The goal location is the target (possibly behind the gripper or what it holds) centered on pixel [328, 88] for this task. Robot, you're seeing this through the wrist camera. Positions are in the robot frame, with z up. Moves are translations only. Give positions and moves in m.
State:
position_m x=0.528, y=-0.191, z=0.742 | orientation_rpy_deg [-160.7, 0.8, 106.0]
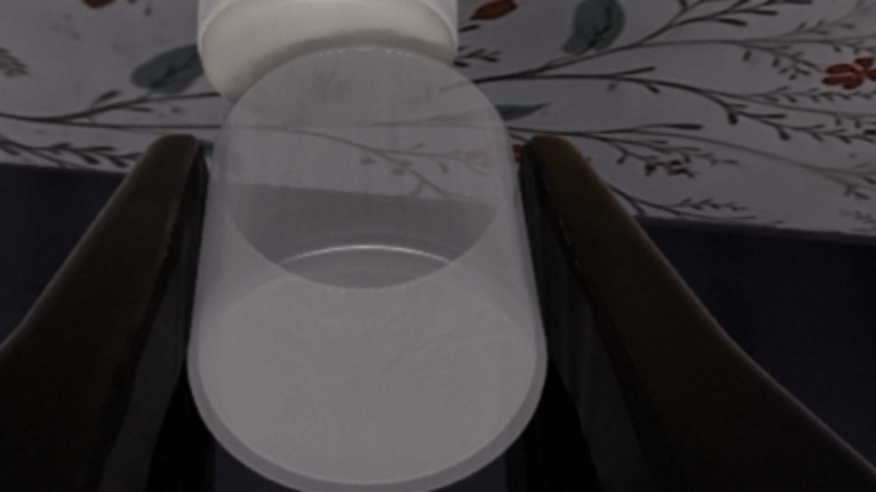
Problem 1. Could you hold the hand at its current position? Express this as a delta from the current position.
x=0.000, y=0.000, z=0.000

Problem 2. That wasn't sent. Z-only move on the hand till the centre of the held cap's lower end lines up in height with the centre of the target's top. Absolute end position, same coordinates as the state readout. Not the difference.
x=0.528, y=-0.191, z=0.733
